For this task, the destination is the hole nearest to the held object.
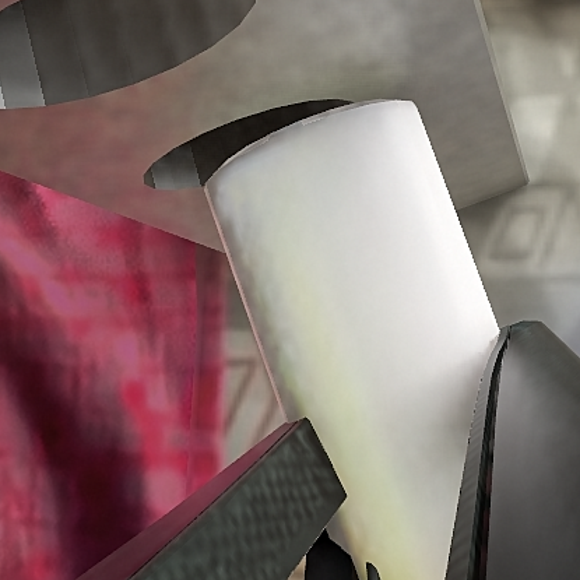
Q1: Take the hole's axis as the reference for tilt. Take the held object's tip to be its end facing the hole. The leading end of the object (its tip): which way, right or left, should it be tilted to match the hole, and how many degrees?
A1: Right, 4°
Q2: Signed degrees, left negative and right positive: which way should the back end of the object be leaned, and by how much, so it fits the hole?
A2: -4°
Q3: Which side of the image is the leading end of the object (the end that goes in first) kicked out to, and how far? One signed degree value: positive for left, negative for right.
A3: 4°
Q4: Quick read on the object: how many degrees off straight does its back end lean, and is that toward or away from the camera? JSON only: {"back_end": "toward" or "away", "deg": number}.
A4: {"back_end": "away", "deg": 5}
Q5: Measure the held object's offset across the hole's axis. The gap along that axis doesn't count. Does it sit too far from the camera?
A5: No.
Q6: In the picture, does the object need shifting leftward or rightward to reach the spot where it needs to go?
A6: It needs shifting leftward.
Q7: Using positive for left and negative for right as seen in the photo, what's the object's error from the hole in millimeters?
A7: -6.0 mm
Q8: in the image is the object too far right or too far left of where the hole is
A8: too far right
